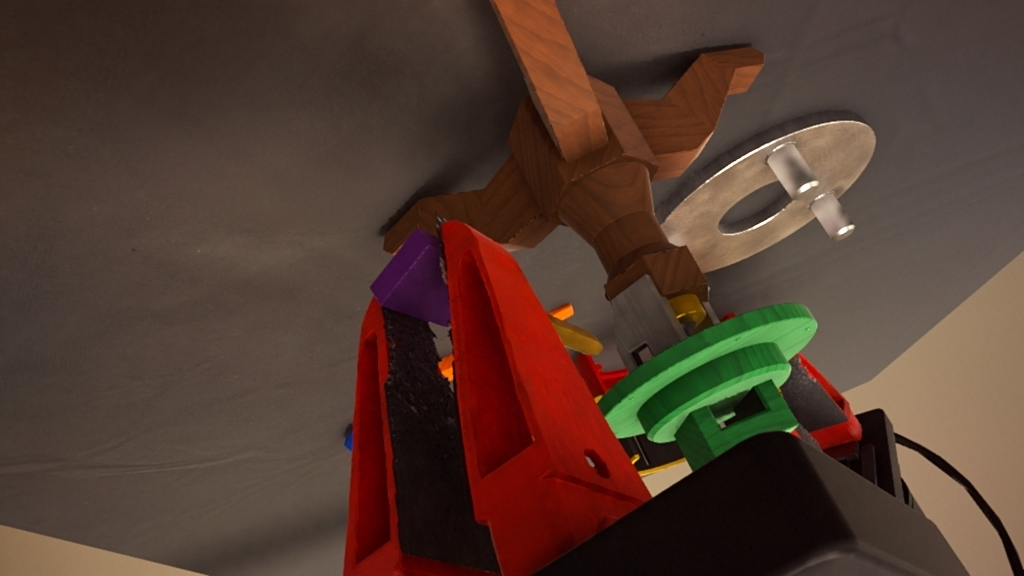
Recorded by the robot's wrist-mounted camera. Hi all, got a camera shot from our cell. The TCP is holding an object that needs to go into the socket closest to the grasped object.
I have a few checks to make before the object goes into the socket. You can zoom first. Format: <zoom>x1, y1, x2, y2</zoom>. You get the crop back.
<zoom>540, 250, 710, 420</zoom>
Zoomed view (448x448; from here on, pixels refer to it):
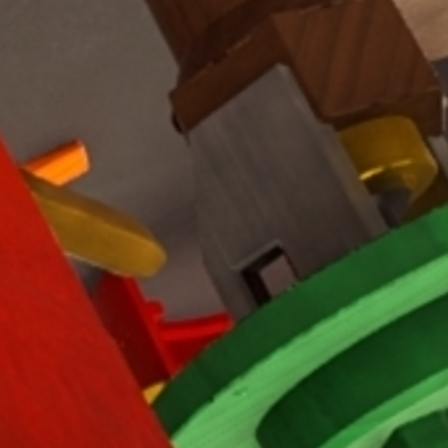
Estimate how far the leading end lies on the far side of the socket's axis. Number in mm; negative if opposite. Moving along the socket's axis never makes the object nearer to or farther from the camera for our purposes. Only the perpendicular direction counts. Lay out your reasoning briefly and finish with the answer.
Leading end at (148,254), socket at (268,280)
Gap along the axis ≈ 23.6 mm
Pushed straight in, it lands at (272,258)
Its miss has a component of 4.0 px closer to the camera
Scale that way ≈ 7.88 px/mm
Offset = 4.0 / 7.88 = 0.5 mm
Final answer: -0.5
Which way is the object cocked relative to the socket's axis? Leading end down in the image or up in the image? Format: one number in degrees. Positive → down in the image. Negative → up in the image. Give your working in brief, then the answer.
Leading end at (148,254)
10 mm back along its center line: (94,232)
If it were straight, that would be at (89,252)
The difference has a component of 20.0 px up in the image
At about 10.29 px/mm, that's 20.0 / 10.29 = 1.9 mm
Its rear end leans asin(1.9 / 10) = 11° that way, so its leading end points down in the image
Final answer: +11
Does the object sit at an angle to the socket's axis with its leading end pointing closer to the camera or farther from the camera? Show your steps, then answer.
Leading end at (148,254)
10 mm back along its center line: (94,232)
If it were straight, that would be at (89,252)
The difference has a component of 3.7 px closer to the camera
At about 8.29 px/mm, that's 3.7 / 8.29 = 0.4 mm
Its rear end leans asin(0.4 / 10) = 2° that way, so its leading end points farther from the camera
Final answer: Farther
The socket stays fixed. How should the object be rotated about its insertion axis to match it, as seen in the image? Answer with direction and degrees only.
clockwise 17 degrees
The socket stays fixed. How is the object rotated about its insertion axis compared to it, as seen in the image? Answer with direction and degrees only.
counterclockwise 17 degrees
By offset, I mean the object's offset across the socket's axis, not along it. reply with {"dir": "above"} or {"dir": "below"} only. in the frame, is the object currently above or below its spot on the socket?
{"dir": "above"}
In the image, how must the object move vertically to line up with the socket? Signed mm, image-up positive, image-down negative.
-2.4 mm
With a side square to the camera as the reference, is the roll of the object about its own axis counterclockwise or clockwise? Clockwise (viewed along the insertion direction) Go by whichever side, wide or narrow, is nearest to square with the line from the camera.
Clockwise
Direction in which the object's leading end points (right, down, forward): [0.60, 0.27, 0.75]
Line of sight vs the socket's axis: 32°
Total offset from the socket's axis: 2.5 mm
